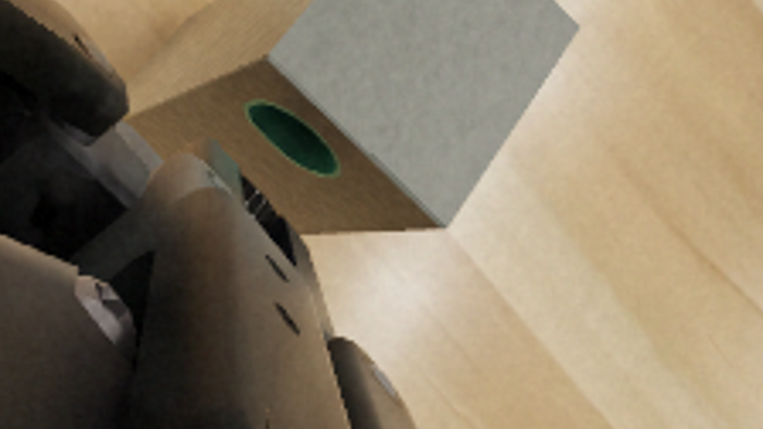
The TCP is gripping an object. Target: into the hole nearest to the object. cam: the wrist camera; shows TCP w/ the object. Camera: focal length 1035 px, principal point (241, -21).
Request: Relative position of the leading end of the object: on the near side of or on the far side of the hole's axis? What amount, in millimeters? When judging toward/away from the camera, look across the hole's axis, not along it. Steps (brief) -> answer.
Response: Leading end at (249, 195), hole at (291, 138)
Gap along the axis ≈ 10.6 mm
Pushed straight in, it lands at (293, 139)
Its miss has a component of 0.0 px to the near side
Scale that way ≈ 2.4 px/mm
Offset = 0.0 / 2.4 = 0.0 mm
So: 0.0 mm
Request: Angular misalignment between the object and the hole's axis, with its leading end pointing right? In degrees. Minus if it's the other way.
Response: +7
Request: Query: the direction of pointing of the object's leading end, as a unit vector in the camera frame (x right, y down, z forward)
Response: [0.70, -0.61, 0.38]
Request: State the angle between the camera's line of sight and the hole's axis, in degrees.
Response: 70°
